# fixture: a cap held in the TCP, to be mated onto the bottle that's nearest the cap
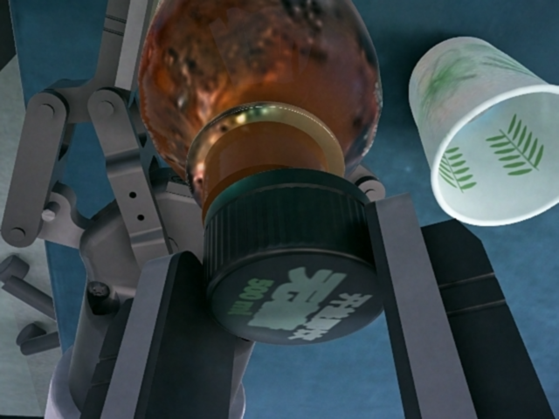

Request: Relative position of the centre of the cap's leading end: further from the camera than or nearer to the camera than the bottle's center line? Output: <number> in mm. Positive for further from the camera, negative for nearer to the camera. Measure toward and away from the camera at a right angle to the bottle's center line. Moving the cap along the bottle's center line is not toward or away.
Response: -1
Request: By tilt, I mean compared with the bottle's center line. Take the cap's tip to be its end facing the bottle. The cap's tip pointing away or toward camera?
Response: toward
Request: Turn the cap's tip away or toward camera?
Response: away
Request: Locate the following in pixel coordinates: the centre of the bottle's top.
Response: (269, 220)
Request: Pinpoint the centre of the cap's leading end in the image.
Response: (290, 228)
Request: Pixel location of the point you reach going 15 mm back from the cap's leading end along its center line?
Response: (294, 300)
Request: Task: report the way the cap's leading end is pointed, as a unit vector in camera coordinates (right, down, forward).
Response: [-0.03, -0.75, 0.66]
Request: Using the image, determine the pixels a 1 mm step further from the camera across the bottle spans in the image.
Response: 4.1
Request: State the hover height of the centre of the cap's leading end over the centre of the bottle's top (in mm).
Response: 3 mm
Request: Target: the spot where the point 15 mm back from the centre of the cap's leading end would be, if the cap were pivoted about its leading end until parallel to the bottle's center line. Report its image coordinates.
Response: (295, 291)
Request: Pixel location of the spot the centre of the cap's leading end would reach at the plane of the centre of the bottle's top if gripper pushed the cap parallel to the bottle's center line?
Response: (289, 217)
